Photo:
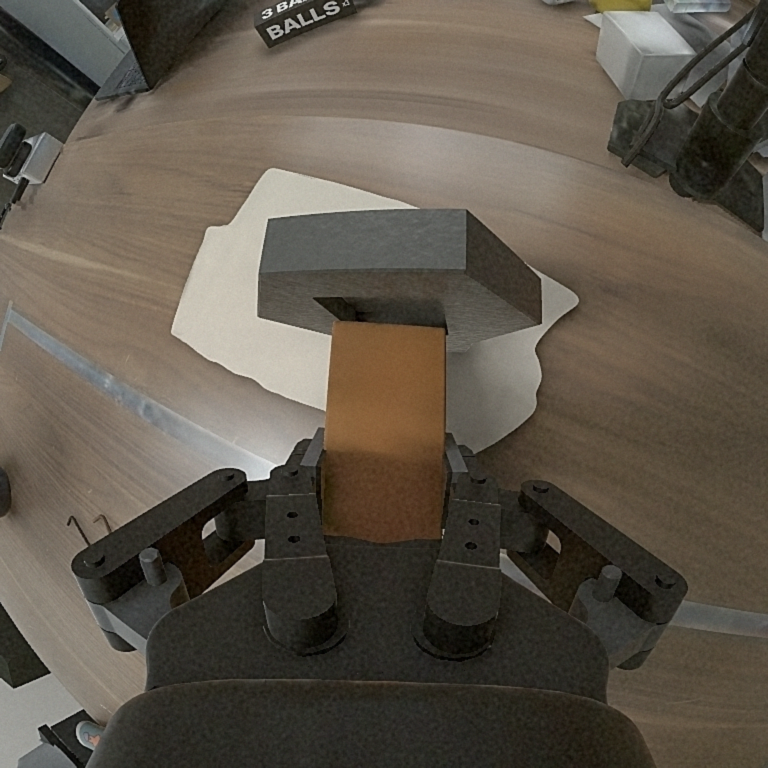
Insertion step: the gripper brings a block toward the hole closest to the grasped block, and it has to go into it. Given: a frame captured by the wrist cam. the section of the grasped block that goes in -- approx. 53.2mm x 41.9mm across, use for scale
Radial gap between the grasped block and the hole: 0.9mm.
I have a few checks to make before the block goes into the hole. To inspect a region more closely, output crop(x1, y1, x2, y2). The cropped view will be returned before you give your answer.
crop(210, 260, 570, 620)
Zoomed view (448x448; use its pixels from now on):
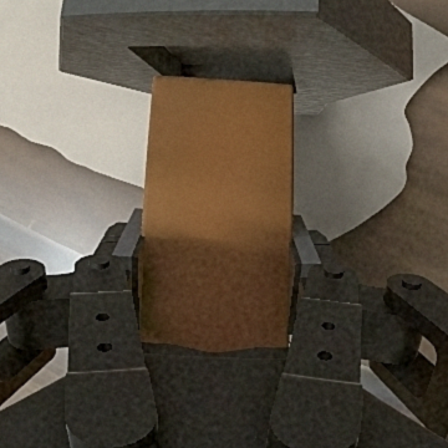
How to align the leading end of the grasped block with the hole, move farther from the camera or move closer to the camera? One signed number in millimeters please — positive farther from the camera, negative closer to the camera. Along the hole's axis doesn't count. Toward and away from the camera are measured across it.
-16.9
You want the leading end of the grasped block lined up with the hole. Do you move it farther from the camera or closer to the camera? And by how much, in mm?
closer, 16.9 mm
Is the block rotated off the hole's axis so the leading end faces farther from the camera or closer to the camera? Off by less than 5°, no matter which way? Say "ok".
farther
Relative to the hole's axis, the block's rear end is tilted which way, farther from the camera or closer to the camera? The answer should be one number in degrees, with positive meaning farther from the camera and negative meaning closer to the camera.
-9
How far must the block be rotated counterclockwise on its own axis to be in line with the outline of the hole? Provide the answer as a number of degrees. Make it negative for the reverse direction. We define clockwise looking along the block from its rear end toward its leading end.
+11
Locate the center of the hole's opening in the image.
(223,72)
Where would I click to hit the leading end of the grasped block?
(221,107)
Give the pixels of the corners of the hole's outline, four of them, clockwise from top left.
(125,46), (288,47), (297,94), (180,90)
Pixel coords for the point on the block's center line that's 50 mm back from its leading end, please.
(211,254)
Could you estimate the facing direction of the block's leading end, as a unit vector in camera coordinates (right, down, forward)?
[0.07, -0.97, 0.24]
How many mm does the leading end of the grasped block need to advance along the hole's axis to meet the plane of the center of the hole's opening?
7.9 mm
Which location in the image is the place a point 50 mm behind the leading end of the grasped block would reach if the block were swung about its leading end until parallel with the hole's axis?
(211,253)
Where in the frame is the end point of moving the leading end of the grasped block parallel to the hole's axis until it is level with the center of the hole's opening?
(223,84)
